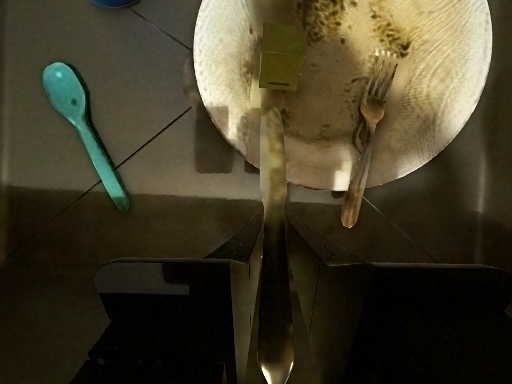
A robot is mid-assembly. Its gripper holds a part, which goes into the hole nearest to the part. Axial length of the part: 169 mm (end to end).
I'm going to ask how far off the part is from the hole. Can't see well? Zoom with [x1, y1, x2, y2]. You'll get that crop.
[220, 50, 350, 180]
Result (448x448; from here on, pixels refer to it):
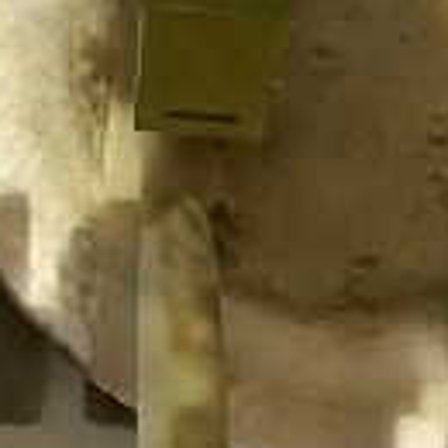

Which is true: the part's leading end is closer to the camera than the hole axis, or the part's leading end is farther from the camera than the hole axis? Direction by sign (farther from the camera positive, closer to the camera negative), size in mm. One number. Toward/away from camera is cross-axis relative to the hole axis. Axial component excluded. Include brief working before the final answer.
Leading end at x=176, y=192, hole at x=202, y=116
Gap along the axis ≈ 23.8 mm
Pushed straight in, it lands at x=176, y=124
Its miss has a component of 5.7 px farther from the camera
Scale that way ≈ 3.75 px/mm
Offset = 5.7 / 3.75 = 1.5 mm
Answer: +1.5

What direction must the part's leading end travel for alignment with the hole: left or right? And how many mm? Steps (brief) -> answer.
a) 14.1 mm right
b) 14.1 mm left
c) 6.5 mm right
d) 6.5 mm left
Leading end at x=176, y=192, hole at x=202, y=116
Gap along the axis ≈ 23.8 mm
Pushed straight in, it lands at x=176, y=124
Its miss has a component of 26.0 px left
Scale that way ≈ 4.02 px/mm
Offset = 26.0 / 4.02 = 6.5 mm
Answer: c

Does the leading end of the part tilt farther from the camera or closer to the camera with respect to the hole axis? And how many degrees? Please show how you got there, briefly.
If it were straight, the part would be seen about 40° from end-on
It's seen about 41° from end-on
Its tail end leans 41 - 40 = 1° farther from the camera, so its leading end points closer to the camera
Answer: 1° closer
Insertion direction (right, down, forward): [0.03, -0.91, 0.41]
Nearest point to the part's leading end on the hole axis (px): x=204, y=184
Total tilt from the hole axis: 0°
